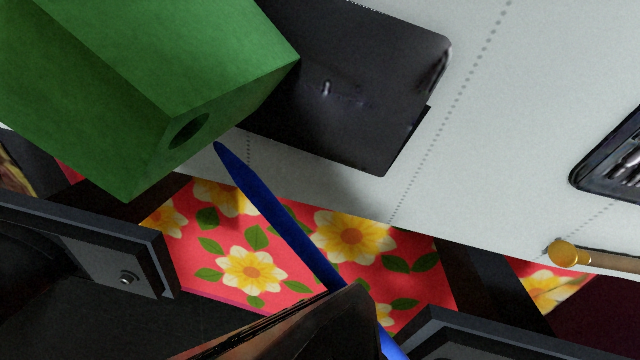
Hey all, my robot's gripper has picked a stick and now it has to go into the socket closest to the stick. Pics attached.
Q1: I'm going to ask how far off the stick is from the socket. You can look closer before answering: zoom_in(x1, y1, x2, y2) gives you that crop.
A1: zoom_in(130, 40, 340, 250)
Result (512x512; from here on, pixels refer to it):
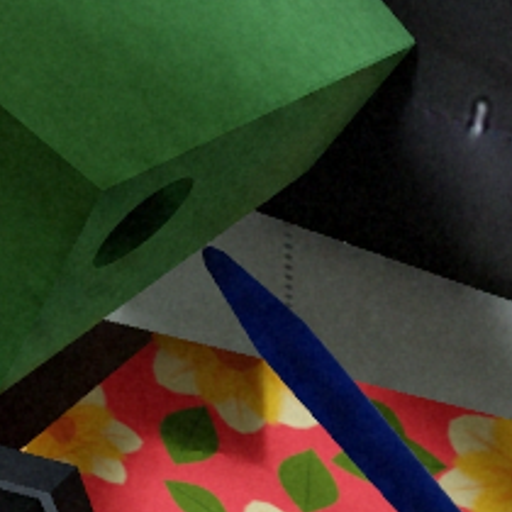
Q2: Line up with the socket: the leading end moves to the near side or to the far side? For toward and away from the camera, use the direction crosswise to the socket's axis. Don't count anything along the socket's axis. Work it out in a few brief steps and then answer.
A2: Leading end at (205, 248), socket at (145, 221)
Gap along the axis ≈ 4.0 mm
Pushed straight in, it lands at (174, 220)
Its miss has a component of 18.6 px to the far side
Scale that way ≈ 2.37 px/mm
Offset = 18.6 / 2.37 = 7.8 mm
Answer: Near side
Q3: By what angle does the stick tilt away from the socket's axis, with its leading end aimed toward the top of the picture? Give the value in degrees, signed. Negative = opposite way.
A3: 9
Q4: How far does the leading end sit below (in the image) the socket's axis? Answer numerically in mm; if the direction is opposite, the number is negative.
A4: -1.9
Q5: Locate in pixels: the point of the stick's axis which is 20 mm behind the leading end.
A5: (323, 386)
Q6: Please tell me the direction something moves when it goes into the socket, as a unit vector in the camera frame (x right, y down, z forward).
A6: [-0.68, -0.67, -0.31]
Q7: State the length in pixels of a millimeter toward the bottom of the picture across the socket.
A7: 11.3
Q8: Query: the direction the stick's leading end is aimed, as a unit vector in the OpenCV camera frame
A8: [-0.56, -0.78, -0.28]
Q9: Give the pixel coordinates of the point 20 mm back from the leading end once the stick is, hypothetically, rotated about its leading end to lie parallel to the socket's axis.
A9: (343, 367)
